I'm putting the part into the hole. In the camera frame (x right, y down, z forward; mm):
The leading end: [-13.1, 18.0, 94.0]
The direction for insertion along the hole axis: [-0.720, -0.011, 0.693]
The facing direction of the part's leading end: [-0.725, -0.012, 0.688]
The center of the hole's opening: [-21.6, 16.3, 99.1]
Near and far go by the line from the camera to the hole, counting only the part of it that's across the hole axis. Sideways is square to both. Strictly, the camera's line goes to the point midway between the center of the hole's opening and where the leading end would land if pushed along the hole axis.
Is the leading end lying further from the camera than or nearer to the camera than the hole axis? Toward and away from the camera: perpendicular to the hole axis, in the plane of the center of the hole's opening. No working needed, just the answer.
Further
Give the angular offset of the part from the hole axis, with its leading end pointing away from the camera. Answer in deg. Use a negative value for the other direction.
0
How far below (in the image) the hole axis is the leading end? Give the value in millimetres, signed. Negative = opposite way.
0.8
